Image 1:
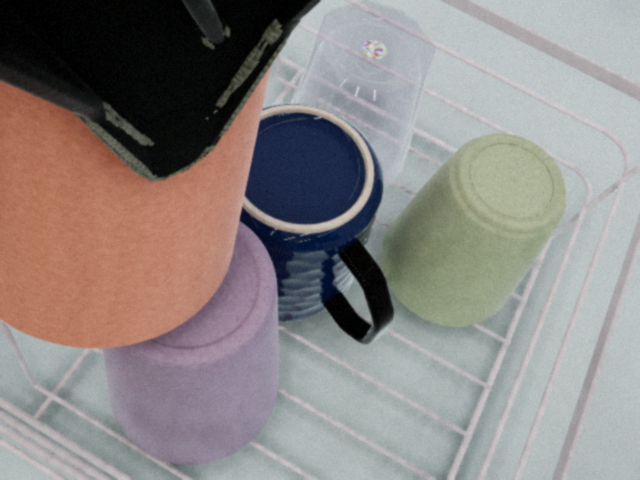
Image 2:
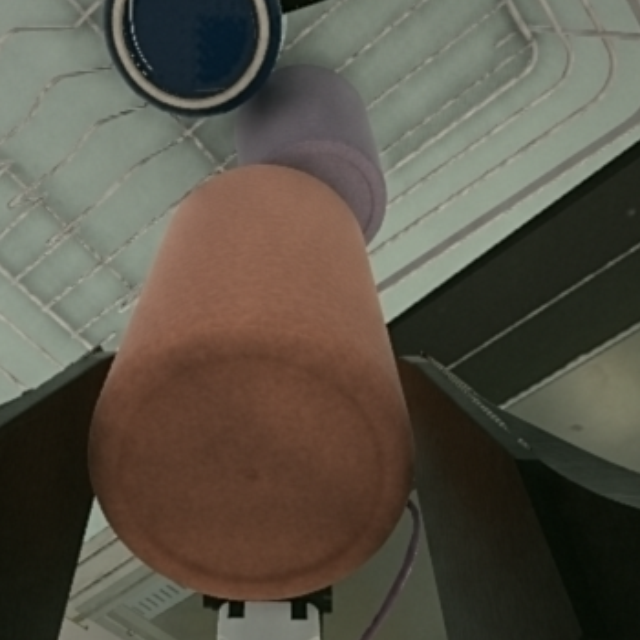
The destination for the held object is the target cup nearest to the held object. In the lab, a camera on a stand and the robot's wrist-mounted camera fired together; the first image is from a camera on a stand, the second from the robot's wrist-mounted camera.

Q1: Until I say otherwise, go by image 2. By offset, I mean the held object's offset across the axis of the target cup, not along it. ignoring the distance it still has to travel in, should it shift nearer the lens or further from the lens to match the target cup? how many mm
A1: nearer the lens, 19.6 mm
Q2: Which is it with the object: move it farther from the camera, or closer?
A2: Move it closer to the camera, 19.6 mm.
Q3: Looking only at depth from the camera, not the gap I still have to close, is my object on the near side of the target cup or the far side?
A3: It's on the far side.
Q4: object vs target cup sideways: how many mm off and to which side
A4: 24.6 mm, left
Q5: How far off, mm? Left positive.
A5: 24.6 mm
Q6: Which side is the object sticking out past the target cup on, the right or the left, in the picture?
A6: left
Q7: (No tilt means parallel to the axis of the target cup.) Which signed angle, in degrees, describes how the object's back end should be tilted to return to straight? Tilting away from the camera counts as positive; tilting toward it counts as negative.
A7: +9°
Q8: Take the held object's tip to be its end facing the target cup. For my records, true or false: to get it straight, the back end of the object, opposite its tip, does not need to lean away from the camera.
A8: False
